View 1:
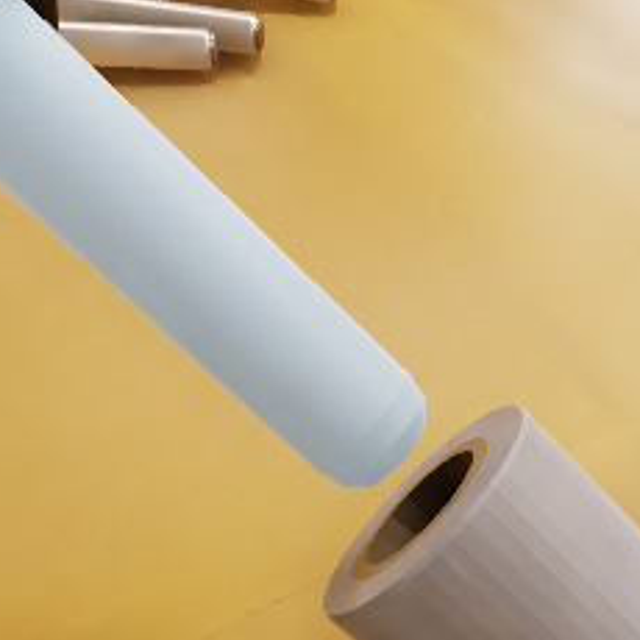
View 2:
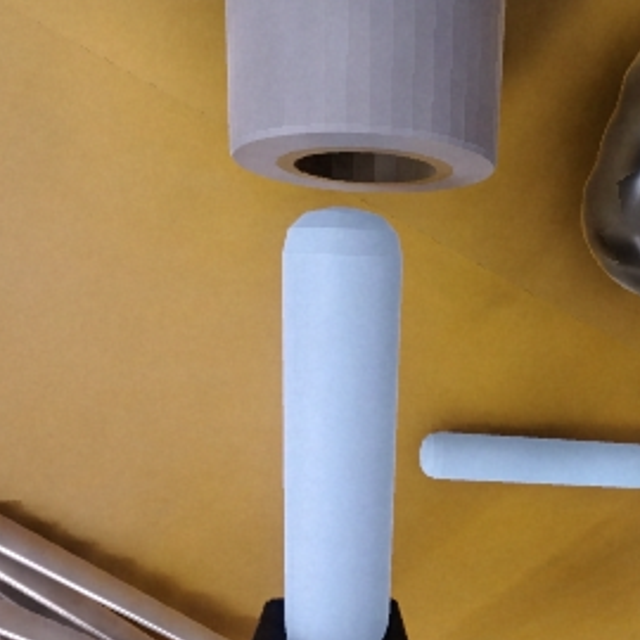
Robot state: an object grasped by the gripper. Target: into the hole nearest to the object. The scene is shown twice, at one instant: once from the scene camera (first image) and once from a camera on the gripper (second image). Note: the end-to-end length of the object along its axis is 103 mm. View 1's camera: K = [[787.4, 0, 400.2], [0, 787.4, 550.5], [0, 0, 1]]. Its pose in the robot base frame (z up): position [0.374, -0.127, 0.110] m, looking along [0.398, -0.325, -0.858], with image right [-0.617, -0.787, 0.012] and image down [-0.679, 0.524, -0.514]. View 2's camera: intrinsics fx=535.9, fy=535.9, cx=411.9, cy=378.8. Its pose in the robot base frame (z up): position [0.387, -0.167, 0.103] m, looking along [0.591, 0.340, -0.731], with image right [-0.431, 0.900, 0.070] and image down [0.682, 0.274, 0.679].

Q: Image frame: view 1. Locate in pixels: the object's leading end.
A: [402, 460]
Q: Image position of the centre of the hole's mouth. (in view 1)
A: [417, 507]
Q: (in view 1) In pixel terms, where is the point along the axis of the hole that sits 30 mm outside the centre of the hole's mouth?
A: [190, 291]
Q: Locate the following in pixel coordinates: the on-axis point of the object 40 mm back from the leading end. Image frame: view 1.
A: [83, 162]
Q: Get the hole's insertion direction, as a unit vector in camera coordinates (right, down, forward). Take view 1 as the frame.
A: [0.71, 0.65, 0.26]
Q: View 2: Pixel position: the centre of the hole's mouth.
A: [366, 169]
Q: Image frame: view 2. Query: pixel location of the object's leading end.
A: [344, 208]
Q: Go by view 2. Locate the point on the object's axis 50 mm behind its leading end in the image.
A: [338, 605]
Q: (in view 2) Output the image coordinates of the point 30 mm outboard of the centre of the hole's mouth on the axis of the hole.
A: [362, 428]
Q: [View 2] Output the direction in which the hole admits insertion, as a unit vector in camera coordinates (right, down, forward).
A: [0.03, -0.99, -0.16]
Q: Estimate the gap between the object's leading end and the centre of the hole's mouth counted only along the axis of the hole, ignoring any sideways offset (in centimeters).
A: 0.44 cm
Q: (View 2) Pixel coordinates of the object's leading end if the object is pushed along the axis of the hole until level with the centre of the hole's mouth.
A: [344, 167]
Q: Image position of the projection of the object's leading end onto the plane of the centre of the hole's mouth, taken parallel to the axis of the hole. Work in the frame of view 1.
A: [432, 489]
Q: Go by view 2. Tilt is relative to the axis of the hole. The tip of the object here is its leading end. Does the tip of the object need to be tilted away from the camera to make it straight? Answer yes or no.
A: yes
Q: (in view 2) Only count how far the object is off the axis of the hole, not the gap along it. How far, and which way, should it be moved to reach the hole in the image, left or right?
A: 2.4 mm right
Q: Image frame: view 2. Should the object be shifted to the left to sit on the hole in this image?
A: No
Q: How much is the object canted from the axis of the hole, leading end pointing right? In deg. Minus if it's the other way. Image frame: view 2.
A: 1
